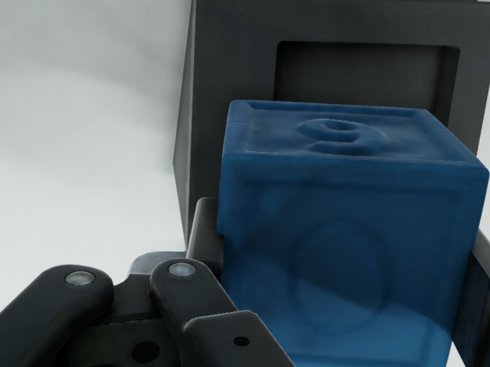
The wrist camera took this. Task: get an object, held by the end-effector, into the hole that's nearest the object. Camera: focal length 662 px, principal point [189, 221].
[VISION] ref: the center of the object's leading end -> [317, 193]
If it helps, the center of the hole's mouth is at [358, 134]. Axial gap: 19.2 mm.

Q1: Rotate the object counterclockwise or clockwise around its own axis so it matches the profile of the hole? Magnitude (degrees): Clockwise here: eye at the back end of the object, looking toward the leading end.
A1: 0 degrees

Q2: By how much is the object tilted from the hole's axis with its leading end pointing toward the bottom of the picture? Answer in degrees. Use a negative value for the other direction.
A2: -3

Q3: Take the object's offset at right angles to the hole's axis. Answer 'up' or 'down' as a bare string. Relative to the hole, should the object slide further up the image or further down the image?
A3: up

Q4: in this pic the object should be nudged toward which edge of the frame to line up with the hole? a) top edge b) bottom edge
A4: a
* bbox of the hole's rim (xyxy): [263, 39, 461, 219]
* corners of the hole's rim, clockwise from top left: [277, 39], [461, 45], [432, 219], [263, 215]
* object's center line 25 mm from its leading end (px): [326, 227]
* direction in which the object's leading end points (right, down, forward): [0.08, -0.39, 0.92]
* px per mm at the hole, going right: 3.1
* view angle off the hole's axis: 21 degrees
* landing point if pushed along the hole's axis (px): [303, 176]
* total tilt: 8 degrees
